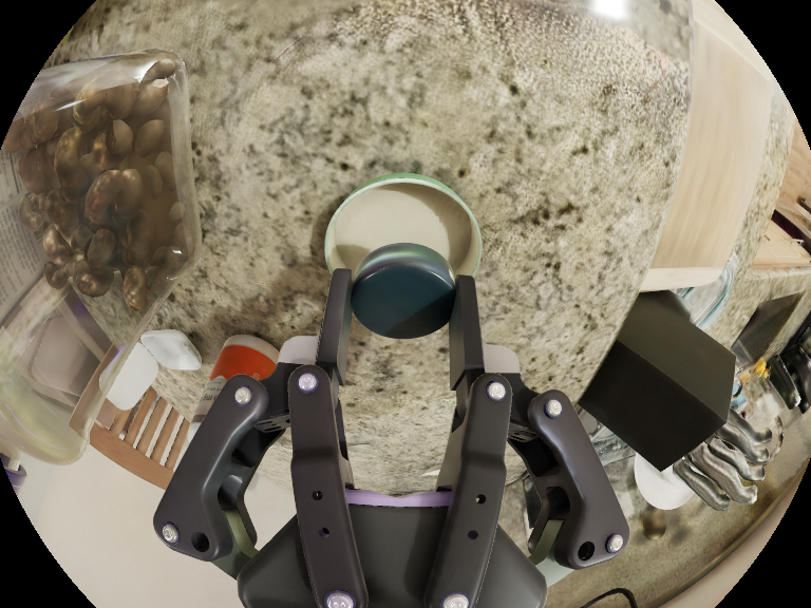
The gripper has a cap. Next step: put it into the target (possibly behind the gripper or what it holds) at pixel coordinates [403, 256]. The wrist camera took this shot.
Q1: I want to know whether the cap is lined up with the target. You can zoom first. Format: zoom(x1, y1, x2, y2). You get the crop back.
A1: zoom(220, 180, 530, 490)
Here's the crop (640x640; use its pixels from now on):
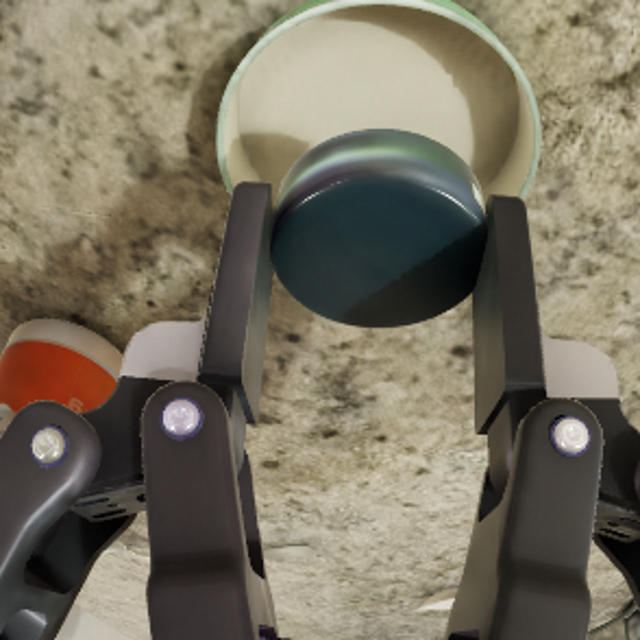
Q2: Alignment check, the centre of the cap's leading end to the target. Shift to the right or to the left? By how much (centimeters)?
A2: 0.01 cm right
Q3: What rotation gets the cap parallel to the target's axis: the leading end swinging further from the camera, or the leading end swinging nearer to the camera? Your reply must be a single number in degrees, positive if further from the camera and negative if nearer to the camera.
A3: +4
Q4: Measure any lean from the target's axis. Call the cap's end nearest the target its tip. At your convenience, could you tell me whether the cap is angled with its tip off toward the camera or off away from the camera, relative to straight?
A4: Toward
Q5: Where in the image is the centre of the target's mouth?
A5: [379, 156]
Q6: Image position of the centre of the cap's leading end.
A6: [379, 213]
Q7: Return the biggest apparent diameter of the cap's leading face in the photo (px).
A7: 206
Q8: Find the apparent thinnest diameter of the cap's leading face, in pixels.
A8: 156
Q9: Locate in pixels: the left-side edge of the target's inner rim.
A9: [224, 161]
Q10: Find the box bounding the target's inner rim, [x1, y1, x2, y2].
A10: [224, 5, 534, 272]
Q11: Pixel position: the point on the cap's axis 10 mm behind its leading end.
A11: [380, 250]
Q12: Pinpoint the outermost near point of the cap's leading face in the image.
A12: [378, 126]
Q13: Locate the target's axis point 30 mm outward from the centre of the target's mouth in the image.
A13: [380, 244]
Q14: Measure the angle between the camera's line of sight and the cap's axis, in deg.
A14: 42
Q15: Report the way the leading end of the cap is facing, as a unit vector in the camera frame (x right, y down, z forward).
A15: [-0.02, -0.71, 0.70]
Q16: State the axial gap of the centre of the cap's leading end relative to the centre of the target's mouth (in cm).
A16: 2.09
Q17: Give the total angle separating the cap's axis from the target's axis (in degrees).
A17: 4
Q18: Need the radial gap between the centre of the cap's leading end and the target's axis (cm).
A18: 0.01
